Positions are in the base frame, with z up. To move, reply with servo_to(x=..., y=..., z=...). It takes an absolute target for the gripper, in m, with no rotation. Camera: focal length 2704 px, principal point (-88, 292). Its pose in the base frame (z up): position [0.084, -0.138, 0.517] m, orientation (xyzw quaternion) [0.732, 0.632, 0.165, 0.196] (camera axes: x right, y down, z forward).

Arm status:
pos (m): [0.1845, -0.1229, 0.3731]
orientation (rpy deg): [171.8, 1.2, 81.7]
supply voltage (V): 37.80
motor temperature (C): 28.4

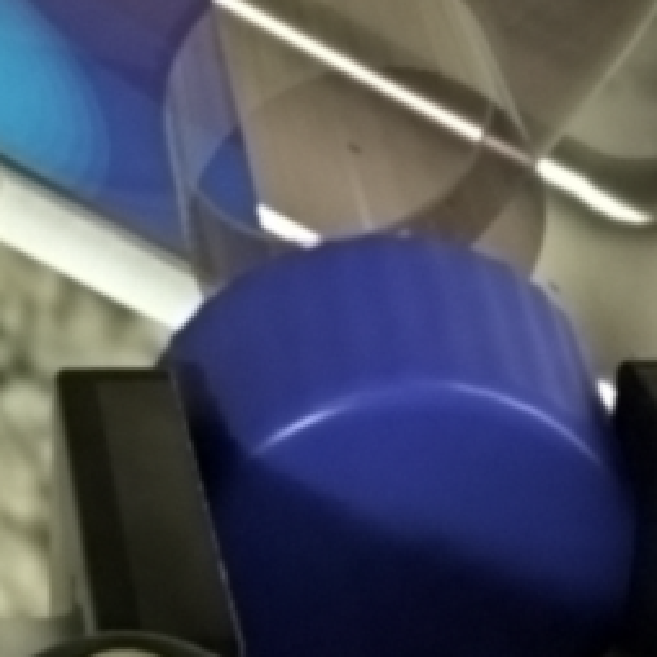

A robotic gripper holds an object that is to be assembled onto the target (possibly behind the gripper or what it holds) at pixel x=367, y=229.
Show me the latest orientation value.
[171.8, 1.2, 81.7]
